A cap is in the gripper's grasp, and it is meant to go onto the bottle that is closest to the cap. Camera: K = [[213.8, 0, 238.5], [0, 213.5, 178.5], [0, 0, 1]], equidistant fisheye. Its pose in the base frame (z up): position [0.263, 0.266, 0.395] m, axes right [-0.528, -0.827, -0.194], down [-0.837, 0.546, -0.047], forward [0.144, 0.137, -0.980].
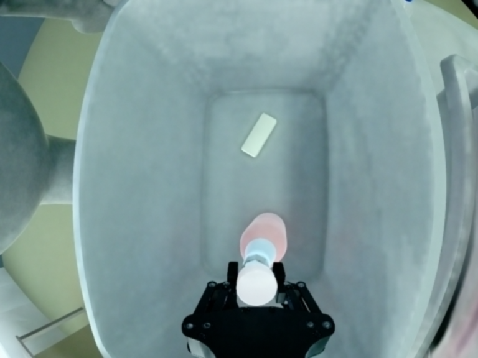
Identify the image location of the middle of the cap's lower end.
x=255, y=280
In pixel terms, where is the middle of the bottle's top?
x=254, y=271
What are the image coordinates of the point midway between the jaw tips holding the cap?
x=255, y=272
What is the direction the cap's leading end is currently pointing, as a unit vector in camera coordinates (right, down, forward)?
[0.02, 0.11, 0.99]
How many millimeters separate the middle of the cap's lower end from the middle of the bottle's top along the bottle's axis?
22.2 mm
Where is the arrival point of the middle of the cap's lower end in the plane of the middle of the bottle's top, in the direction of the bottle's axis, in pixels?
x=258, y=270
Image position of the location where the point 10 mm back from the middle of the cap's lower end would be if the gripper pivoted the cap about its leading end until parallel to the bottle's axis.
x=254, y=286
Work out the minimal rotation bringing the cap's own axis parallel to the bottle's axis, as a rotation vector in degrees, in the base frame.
[-10, 2, 0]
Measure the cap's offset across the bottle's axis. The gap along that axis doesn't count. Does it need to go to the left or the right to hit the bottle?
left
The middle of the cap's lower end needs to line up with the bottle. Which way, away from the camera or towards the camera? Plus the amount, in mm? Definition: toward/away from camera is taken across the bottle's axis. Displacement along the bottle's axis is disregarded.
1.8 mm away
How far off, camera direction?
1.8 mm too close to the camera.
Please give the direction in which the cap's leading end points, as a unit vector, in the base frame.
[0.04, 0.18, -0.98]
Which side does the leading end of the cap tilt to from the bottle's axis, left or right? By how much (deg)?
8° left
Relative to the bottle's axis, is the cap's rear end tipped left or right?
right
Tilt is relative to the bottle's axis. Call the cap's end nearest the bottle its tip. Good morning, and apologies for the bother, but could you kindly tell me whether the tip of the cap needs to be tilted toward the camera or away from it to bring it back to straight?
Toward
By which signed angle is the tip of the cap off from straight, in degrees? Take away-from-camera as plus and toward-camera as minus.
+6°
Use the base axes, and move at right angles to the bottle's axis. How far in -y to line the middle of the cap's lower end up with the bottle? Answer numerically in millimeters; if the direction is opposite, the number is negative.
-3.8
